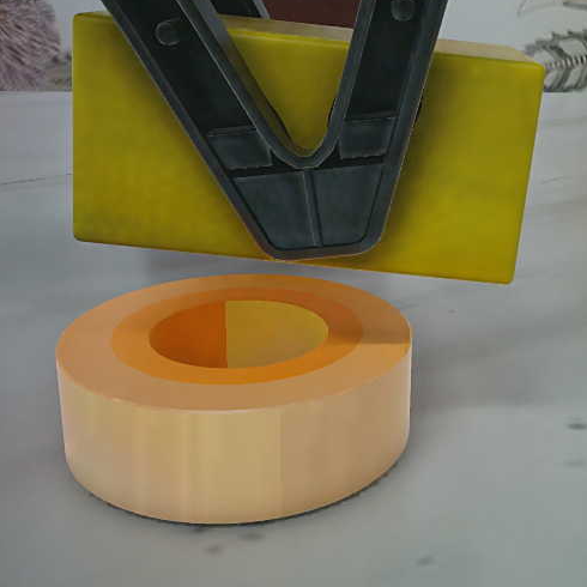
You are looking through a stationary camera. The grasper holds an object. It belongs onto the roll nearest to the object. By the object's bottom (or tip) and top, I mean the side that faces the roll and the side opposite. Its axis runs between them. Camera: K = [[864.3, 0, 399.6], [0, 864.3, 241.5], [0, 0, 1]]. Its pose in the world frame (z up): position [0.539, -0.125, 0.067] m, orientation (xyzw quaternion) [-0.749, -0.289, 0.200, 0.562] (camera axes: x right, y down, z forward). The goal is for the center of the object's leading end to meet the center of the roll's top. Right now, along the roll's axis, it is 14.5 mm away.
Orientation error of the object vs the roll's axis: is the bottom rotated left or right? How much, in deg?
Left, 5°
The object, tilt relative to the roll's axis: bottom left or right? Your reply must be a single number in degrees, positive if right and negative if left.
-5
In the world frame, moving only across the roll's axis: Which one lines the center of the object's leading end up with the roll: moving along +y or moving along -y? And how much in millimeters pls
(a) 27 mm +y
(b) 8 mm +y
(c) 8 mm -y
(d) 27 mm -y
c
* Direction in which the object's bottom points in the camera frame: [-0.11, 0.95, 0.29]
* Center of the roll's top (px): [240, 329]
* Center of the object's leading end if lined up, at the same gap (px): [237, 236]
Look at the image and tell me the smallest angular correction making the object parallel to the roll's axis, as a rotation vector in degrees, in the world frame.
[3, -4, 0]
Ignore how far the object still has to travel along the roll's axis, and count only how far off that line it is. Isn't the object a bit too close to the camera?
No
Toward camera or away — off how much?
1 mm away from the camera.
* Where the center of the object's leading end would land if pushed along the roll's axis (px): [306, 325]
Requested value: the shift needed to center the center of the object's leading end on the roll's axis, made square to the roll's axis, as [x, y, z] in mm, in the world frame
[-5.8, -8.0, 0.0]
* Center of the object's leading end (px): [305, 233]
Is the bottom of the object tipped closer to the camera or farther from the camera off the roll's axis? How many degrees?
Farther, 1°
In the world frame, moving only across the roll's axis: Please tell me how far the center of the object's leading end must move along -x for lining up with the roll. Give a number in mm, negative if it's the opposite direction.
+6
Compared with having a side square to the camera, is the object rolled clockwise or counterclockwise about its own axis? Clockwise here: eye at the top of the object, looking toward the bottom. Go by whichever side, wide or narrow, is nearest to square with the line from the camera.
Clockwise
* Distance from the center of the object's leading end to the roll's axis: 10 mm
